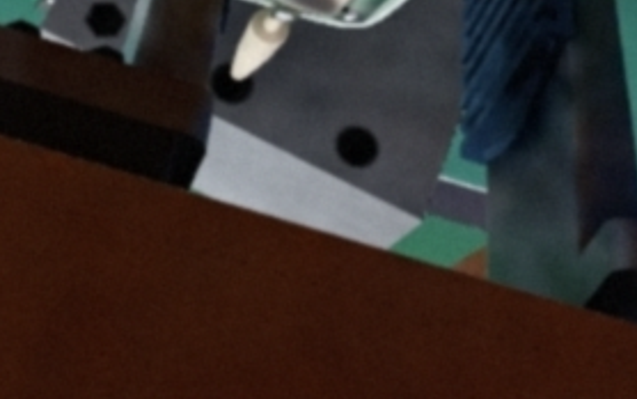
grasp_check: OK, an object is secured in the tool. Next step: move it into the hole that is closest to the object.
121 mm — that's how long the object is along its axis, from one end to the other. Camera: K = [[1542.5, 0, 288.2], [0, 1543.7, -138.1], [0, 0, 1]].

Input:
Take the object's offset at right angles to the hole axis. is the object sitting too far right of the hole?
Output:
no

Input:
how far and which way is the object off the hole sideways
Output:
1.0 mm left

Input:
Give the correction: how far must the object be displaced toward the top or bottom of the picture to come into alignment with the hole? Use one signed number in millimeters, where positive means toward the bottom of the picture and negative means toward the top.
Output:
-1.7 mm

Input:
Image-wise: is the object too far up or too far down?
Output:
Too far down
